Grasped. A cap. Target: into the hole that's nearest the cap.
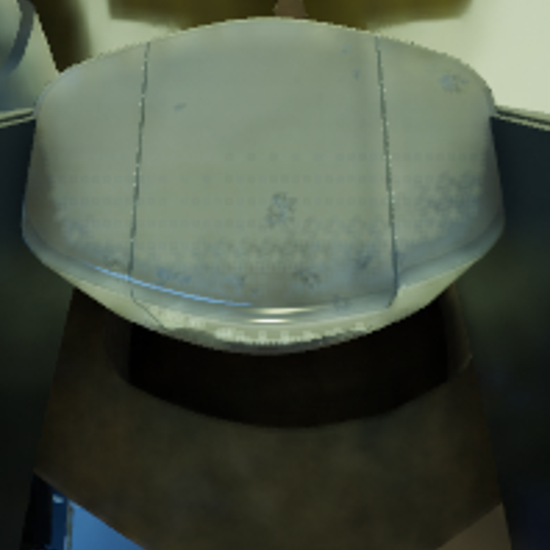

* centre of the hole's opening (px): [291, 303]
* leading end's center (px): [266, 232]
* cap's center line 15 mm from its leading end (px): [263, 194]
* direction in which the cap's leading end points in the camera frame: [0.01, 0.43, 0.90]
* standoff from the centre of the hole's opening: 4.1 mm
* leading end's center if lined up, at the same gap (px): [291, 291]
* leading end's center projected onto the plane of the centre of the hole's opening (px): [266, 246]
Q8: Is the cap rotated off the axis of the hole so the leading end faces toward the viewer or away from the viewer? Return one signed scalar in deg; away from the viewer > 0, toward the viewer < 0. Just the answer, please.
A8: +12.6
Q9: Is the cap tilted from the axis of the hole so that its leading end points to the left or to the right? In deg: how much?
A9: 0.5° right
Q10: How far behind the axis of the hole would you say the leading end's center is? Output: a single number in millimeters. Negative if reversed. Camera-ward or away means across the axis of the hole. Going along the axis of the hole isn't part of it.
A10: +8.0
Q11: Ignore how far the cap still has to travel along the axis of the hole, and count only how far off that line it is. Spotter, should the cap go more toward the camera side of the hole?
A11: Yes
